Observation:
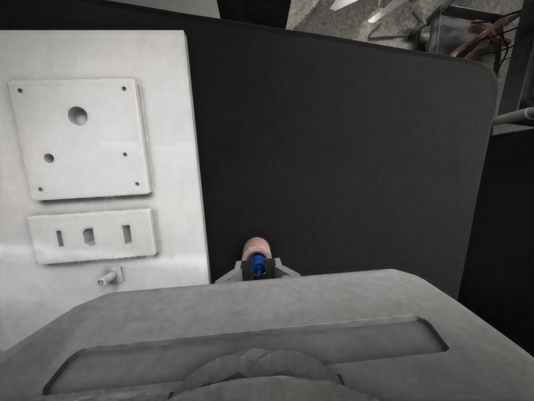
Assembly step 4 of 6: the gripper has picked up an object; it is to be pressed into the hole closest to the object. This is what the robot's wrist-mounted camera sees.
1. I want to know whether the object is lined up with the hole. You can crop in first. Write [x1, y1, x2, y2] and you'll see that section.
[190, 210, 290, 310]
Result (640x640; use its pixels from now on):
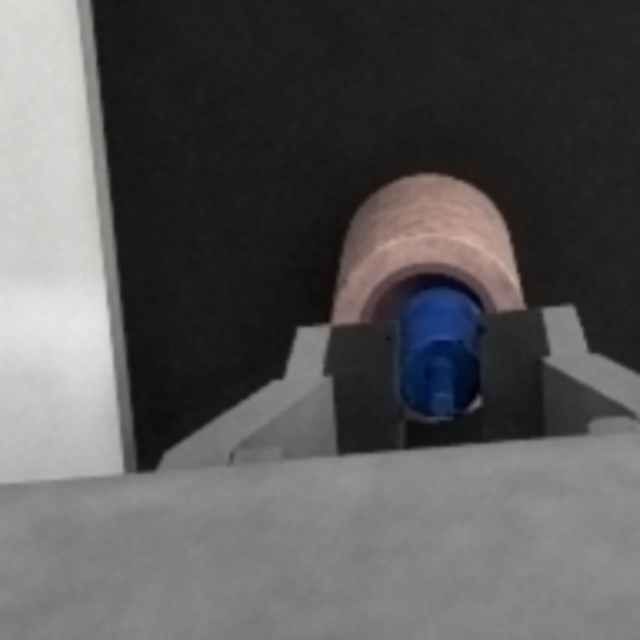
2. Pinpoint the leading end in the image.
(439, 328)
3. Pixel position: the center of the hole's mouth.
(429, 330)
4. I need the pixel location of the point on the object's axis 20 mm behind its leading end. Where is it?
(440, 399)
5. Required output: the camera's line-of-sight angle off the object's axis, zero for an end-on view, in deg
27.4°
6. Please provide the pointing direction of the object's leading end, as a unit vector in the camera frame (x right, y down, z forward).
[-0.06, -0.13, 0.99]
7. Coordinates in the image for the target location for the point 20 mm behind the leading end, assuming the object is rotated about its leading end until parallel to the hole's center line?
(442, 395)
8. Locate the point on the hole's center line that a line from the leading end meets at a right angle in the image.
(429, 340)
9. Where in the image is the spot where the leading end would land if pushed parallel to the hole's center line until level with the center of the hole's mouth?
(439, 317)
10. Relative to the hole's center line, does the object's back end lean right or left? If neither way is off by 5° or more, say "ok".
ok
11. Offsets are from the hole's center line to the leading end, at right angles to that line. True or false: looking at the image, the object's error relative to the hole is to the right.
True
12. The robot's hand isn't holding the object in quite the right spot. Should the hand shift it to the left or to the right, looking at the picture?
It should shift it to the left.
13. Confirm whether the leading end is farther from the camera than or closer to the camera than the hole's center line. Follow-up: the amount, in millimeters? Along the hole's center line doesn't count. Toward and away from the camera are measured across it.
Closer, 2.0 mm
